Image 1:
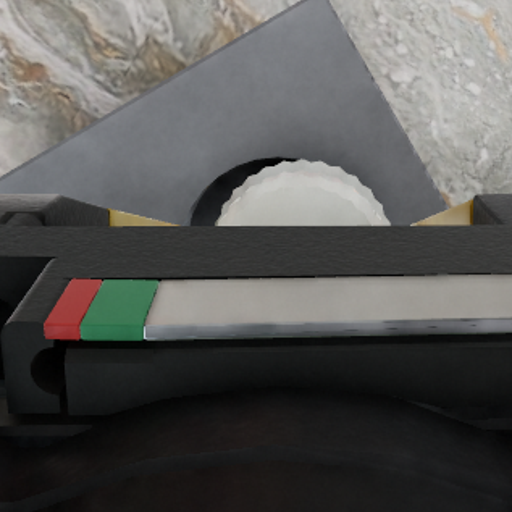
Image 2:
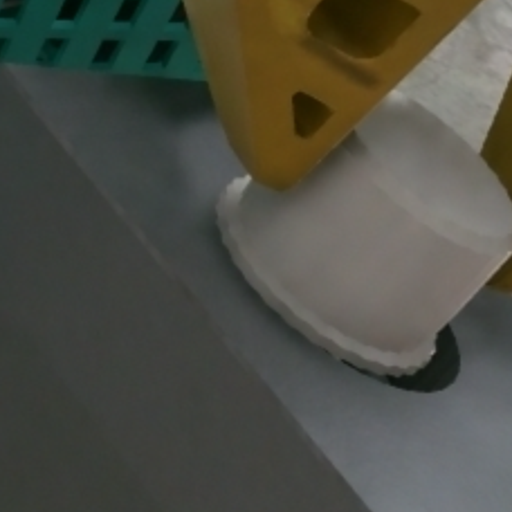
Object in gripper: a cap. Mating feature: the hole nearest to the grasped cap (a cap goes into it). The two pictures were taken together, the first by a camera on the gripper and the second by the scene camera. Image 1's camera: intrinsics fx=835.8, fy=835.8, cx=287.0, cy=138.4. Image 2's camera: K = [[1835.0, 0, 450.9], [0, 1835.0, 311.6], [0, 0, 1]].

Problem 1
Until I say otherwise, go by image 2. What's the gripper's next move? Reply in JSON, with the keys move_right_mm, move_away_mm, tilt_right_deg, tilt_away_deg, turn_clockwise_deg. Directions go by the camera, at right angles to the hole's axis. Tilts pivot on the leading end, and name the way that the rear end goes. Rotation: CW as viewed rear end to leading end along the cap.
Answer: {"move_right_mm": 2.7, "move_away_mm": 3.9, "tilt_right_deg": -1, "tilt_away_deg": 0, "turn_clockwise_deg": 0}
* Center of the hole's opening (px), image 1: (277, 257)
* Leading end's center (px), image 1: (302, 249)
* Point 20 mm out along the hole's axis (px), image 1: (274, 280)
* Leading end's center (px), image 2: (325, 277)
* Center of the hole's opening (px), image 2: (345, 286)
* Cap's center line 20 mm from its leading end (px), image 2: (425, 163)
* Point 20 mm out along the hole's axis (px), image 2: (441, 171)
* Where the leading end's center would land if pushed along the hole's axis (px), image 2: (320, 282)
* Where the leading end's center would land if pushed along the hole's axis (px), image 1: (302, 249)
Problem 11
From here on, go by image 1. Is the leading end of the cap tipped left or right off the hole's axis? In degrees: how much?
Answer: Right, 1°
